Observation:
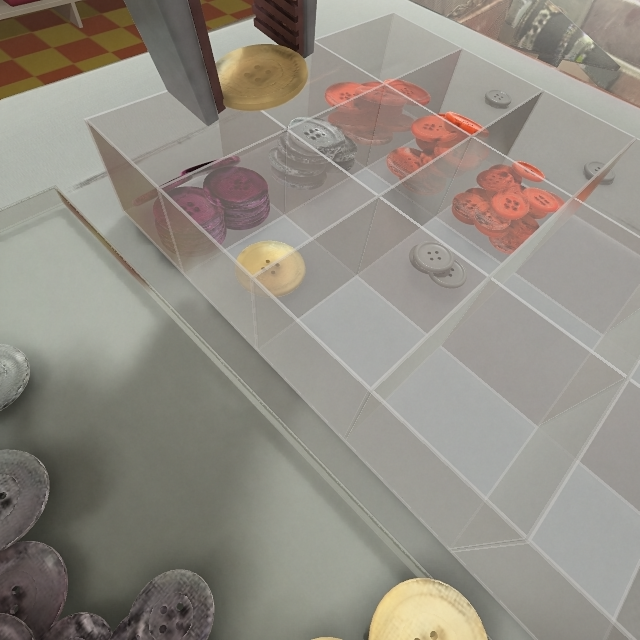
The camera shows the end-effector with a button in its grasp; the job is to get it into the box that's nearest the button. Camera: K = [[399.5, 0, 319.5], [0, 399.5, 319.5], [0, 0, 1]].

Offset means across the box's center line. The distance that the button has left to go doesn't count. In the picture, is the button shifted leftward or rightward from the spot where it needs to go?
It's shifted leftward.

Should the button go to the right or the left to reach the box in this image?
The right

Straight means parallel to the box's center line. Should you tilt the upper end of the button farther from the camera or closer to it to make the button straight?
farther

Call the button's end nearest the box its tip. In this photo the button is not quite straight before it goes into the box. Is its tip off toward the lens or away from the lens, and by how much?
Away from the lens, 4°

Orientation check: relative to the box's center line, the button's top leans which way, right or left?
Left

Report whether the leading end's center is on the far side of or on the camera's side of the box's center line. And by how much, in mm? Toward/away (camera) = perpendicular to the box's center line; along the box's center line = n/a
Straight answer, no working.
Far side, 16 mm

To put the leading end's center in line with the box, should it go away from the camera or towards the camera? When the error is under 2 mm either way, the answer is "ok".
Towards

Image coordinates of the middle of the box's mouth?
(272, 192)

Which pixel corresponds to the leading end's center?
(259, 81)

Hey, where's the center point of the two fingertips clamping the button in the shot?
(240, 62)

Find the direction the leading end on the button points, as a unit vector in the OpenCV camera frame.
[0.06, 0.47, 0.88]

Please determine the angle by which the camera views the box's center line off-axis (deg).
50°

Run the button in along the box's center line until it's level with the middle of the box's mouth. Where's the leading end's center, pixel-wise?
(261, 161)
